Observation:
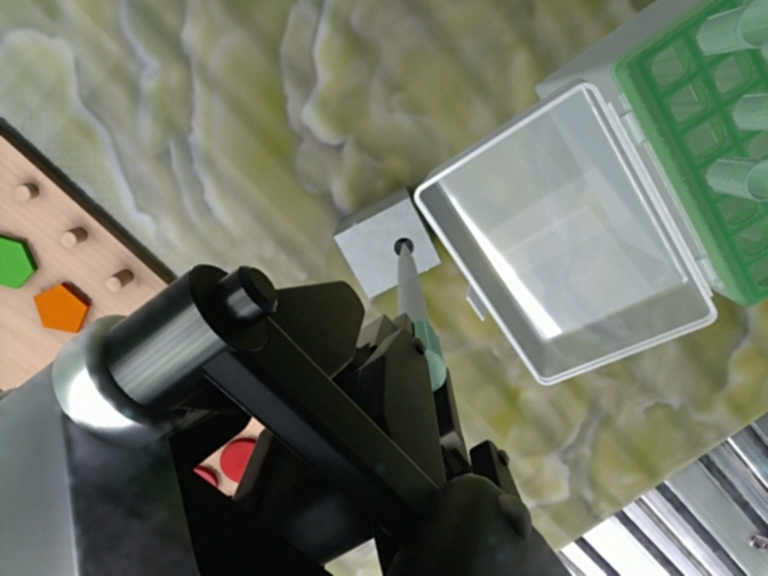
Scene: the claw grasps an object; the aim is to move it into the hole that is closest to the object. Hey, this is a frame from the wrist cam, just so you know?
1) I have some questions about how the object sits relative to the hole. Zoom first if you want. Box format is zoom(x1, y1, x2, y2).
zoom(350, 180, 450, 280)
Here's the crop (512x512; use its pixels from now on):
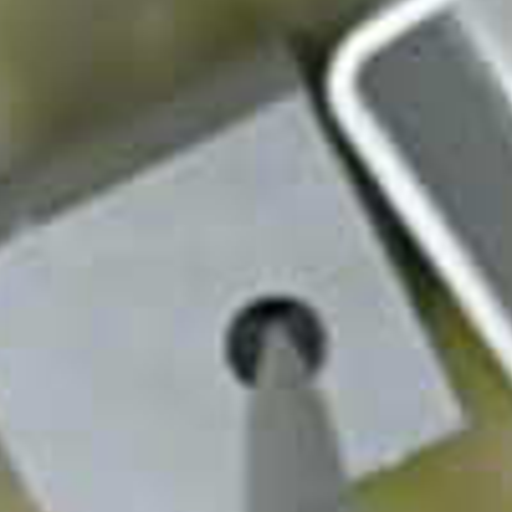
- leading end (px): (277, 334)
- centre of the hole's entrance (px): (276, 345)
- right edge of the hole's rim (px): (328, 345)

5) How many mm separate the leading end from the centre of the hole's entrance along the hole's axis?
Unclear when looking along the axis: roughly 0 to 23 mm. A side view would settle it.
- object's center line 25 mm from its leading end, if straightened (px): (287, 390)
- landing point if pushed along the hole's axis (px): (275, 321)
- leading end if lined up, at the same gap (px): (278, 358)

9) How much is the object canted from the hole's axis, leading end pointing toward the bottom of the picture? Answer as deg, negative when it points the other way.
-1

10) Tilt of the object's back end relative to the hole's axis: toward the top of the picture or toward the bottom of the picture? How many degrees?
1 deg down

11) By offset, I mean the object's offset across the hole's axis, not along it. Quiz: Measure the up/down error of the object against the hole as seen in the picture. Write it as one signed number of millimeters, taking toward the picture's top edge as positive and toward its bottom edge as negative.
+2.7 mm

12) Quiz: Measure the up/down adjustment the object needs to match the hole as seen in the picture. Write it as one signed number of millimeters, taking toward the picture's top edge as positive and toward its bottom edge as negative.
-2.7 mm

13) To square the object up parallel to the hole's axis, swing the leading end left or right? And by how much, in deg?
1 deg left
